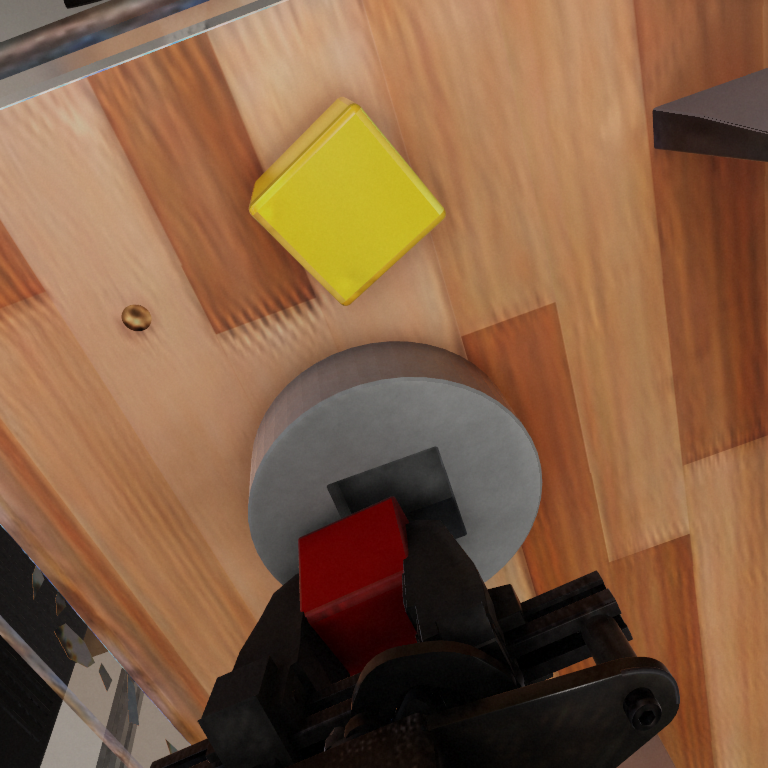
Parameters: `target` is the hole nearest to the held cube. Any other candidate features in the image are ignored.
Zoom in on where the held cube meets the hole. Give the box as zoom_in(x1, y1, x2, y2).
zoom_in(220, 370, 550, 700)
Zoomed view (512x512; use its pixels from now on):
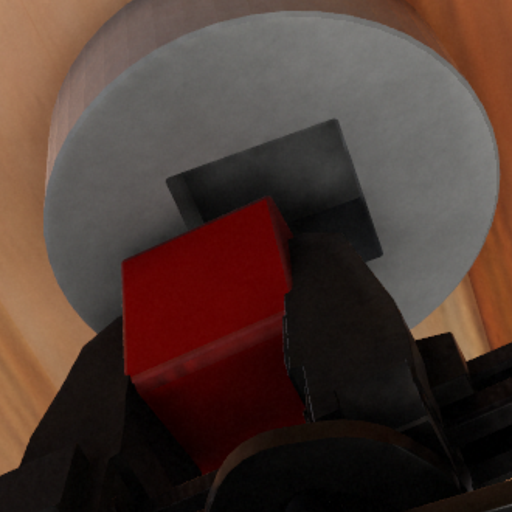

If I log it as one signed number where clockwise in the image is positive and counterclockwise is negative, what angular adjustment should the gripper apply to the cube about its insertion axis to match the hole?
6°

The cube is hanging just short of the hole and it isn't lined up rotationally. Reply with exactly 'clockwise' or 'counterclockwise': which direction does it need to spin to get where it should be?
clockwise
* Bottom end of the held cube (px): (229, 280)
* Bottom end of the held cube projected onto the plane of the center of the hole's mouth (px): (228, 276)

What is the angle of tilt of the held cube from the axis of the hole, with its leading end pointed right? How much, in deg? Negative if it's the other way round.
0

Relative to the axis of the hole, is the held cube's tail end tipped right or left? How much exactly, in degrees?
0 degrees
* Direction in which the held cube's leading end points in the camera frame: [-0.14, -0.47, 0.87]

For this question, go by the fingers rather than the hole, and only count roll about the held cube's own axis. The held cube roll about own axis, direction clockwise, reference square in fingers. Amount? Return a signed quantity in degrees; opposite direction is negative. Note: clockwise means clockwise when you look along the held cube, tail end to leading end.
1
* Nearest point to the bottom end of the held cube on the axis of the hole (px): (280, 222)
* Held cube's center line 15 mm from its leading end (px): (240, 344)

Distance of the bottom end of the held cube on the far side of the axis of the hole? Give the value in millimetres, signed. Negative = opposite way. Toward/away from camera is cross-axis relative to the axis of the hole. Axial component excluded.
10.2

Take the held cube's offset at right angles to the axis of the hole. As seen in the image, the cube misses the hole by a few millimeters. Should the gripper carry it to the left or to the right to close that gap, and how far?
To the right, 10.9 mm
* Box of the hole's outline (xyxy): [164, 117, 384, 311]
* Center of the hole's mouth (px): (279, 218)
